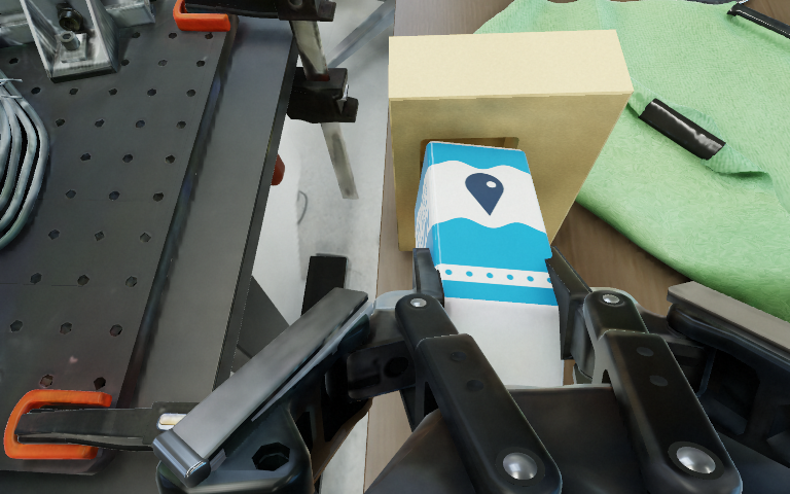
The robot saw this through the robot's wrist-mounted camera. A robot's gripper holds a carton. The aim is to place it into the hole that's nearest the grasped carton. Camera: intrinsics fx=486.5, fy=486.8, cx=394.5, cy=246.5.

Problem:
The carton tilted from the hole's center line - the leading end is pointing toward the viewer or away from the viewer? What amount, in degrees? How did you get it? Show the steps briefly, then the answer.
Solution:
If it were straight, the carton would be seen about 56° from end-on
It's seen about 41° from end-on
Its back end leans 56 - 41 = 15° toward the viewer, so its leading end points away from the viewer
Answer: Away, 15 degrees
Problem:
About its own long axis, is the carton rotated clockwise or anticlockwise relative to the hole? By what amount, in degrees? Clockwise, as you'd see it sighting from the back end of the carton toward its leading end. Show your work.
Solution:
Across its leading end, its midline runs from [420, 176] to [510, 184]
Matched to the hole, that would run from [420, 181] to [511, 179]
So it's rolled about 8° clockwise
Answer: Clockwise, 8 degrees
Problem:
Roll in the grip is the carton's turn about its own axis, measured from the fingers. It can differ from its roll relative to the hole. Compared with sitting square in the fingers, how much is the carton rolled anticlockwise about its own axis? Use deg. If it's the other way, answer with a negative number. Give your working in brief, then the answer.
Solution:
Across its leading end, its midline runs from [420, 176] to [510, 184]
Square in the fingers, that would run from [420, 180] to [511, 180]
So it's rolled about 7° clockwise
Answer: -7
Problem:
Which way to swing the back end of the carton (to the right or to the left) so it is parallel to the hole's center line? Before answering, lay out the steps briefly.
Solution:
Leading end at [465, 180]
50 mm back along its center line: [478, 273]
If it were straight, that would be at [475, 291]
The difference has a component of 4.6 px to the right
At about 2.79 px/mm, that's 4.6 / 2.79 = 1.6 mm
Its back end leans asin(1.6 / 50) = 2° that way, so its leading end points to the left
Answer: Left
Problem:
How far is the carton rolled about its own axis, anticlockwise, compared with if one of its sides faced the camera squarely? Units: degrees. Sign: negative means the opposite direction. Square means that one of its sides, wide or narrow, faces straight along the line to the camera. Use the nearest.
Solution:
-18
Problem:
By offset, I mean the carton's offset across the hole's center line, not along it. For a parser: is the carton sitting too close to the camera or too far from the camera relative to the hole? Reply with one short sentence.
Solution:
It is too close to the camera.
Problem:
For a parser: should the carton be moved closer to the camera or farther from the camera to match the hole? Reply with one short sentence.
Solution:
It should be moved farther from the camera.
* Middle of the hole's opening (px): [465, 167]
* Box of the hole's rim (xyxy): [419, 136, 520, 194]
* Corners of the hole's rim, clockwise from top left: [420, 139], [520, 136], [504, 192], [419, 194]
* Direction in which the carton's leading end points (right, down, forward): [0.01, -0.75, 0.67]
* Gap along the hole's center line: 9.8 mm
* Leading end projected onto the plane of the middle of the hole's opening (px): [464, 161]
